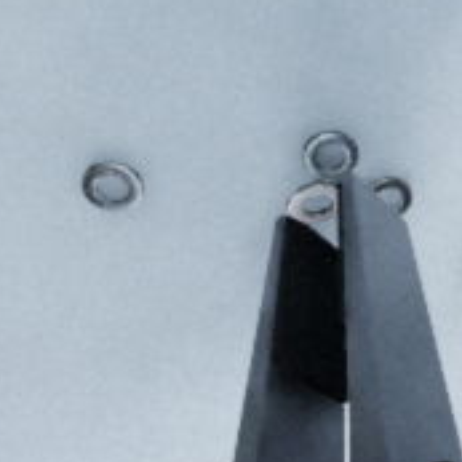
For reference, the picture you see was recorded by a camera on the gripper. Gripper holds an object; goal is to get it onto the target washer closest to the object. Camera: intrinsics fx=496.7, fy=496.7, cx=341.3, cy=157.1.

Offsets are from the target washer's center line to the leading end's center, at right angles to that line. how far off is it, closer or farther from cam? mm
farther, 3.7 mm
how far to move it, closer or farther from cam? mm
closer, 3.7 mm
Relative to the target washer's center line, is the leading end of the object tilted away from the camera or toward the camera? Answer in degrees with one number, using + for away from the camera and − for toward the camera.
-18
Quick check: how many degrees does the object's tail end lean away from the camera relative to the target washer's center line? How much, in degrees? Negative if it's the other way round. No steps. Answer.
+18
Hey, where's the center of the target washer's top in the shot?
(330, 157)
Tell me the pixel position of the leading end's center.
(317, 200)
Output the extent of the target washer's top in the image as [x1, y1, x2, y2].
[302, 132, 358, 181]
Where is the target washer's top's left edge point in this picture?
(302, 162)
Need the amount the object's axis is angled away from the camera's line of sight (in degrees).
54
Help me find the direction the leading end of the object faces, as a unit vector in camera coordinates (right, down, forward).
[-0.18, -0.74, 0.65]
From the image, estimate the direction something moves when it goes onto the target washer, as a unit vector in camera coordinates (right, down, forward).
[-0.12, -0.52, 0.85]
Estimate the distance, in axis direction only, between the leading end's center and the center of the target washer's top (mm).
18.5
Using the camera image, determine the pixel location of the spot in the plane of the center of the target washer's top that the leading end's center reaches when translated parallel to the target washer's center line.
(312, 169)
